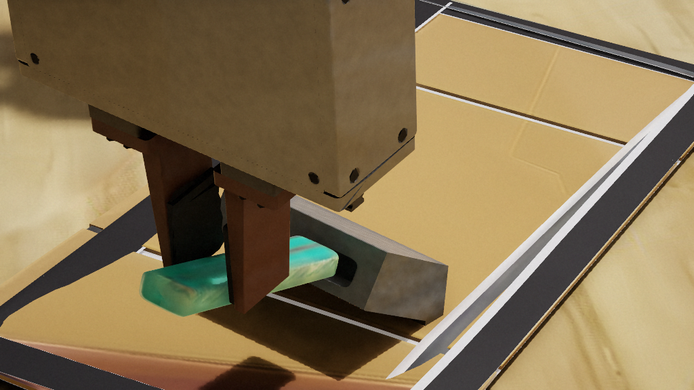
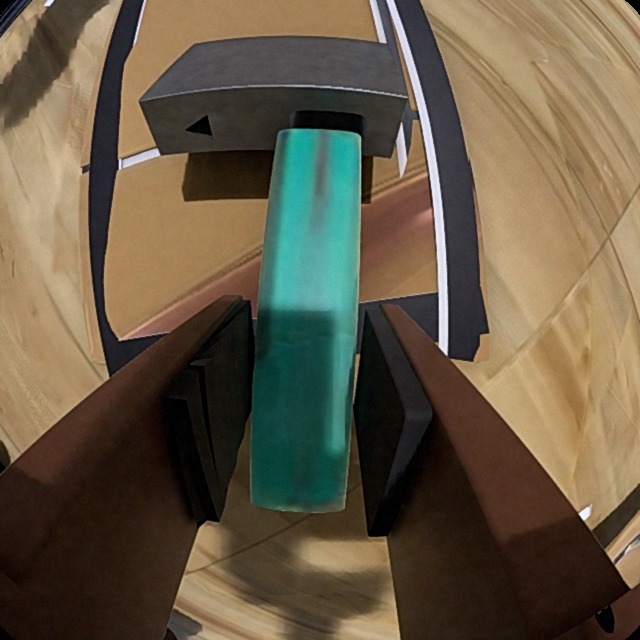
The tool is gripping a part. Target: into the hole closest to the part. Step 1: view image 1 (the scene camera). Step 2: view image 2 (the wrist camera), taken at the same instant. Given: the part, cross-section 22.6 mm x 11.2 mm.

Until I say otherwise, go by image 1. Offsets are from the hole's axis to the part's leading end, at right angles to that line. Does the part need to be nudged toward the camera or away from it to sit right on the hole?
Toward it

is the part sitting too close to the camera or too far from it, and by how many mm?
too far from the camera, 1.8 mm

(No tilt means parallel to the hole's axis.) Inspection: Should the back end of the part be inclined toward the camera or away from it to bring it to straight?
The back end should be inclined 3° toward the camera.

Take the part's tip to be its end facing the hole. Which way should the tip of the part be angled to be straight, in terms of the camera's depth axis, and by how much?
Away from the camera, 3°

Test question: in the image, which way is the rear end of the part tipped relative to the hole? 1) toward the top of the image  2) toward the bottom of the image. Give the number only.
2

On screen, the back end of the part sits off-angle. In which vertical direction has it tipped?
Down

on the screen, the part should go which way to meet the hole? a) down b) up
a

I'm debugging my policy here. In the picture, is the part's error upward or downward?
Upward
